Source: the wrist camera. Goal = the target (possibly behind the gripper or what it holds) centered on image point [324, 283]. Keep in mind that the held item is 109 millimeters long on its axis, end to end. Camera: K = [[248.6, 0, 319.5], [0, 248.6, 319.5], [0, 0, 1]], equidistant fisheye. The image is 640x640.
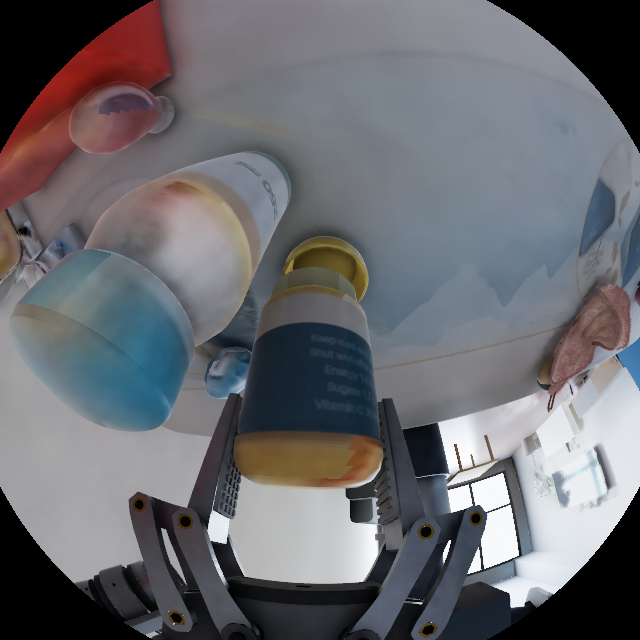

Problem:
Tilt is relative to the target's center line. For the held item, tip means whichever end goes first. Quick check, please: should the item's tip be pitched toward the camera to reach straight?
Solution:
No
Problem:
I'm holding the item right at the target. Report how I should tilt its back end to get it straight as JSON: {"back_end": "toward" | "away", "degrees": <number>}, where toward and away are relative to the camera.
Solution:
{"back_end": "toward", "degrees": 7.6}
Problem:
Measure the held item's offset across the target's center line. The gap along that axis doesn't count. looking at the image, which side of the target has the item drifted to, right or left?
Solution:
left
